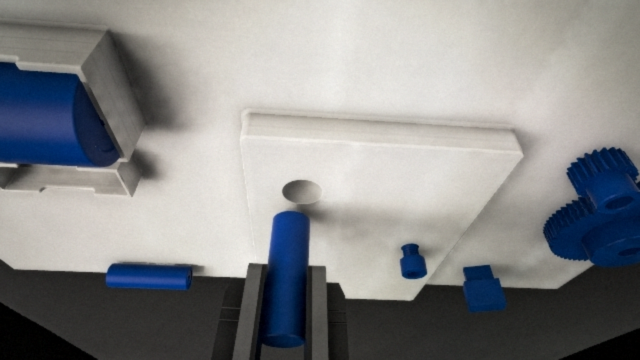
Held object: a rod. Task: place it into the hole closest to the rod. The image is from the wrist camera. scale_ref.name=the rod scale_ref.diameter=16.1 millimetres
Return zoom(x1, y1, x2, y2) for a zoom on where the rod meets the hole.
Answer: zoom(160, 120, 390, 350)
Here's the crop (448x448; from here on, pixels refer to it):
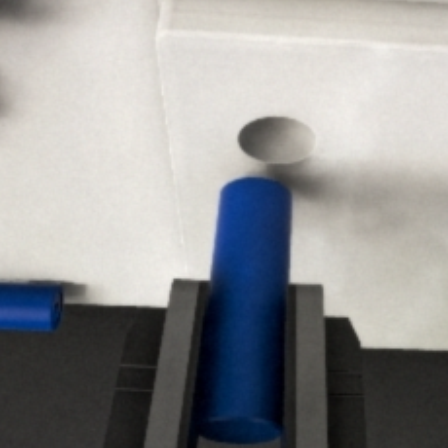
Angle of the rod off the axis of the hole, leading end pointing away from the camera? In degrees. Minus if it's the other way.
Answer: 0
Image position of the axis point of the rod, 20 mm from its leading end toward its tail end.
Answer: (249, 279)
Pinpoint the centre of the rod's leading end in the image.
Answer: (256, 196)
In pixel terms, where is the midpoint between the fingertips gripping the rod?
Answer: (245, 336)
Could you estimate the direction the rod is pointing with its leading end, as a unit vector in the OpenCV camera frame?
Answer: [0.02, -0.78, 0.63]
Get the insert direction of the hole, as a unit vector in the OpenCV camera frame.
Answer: [0.00, -0.78, 0.63]
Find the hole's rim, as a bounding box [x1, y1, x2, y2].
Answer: [238, 117, 316, 163]
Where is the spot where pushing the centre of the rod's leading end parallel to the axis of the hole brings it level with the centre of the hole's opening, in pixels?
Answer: (258, 167)
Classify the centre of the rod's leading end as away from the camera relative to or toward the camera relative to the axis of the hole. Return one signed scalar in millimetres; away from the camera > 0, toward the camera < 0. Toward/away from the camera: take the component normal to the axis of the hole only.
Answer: 10.3
